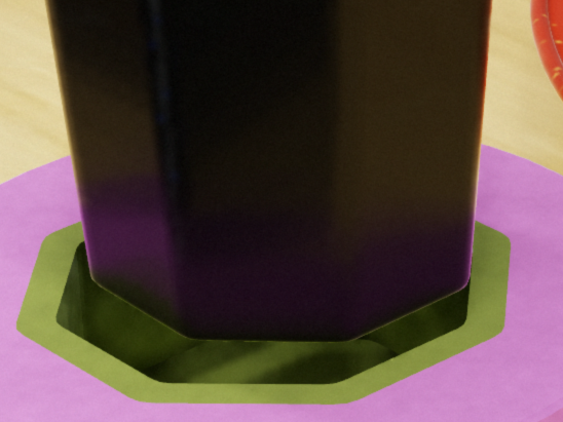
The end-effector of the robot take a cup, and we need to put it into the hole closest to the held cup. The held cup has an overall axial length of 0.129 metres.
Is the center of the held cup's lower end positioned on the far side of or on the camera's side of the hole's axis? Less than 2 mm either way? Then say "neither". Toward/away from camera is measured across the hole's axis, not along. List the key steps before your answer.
Bottom at [285, 249], hole at [267, 282]
Gap along the axis ≈ 4.6 mm
Pushed straight in, it lands at [287, 279]
Its miss has a component of 2.3 px away from the camera
Scale that way ≈ 3.5 px/mm
Offset = 2.3 / 3.5 = 0.7 mm
Answer: neither

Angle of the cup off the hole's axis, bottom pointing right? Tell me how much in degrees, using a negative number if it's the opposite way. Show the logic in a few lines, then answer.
Bottom at [285, 249]
30 mm back along its center line: [277, 48]
If it were straight, that would be at [275, 45]
The difference has a component of 1.9 px right
At about 7.69 px/mm, that's 1.9 / 7.69 = 0.2 mm
Its top leans asin(0.2 / 30) = 0° that way
Answer: 0

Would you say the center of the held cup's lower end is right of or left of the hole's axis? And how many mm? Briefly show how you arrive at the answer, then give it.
Bottom at [285, 249], hole at [267, 282]
Gap along the axis ≈ 4.6 mm
Pushed straight in, it lands at [287, 279]
Its miss has a component of 20.0 px right
Scale that way ≈ 7.42 px/mm
Offset = 20.0 / 7.42 = 2.7 mm
Answer: Right, 2.7 mm

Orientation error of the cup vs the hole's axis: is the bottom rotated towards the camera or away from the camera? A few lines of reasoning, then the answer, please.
If it were straight, the cup would be seen about 62° from end-on
It's seen about 60° from end-on
Its top leans 62 - 60 = 2° towards the camera, so its bottom points away from the camera
Answer: Away
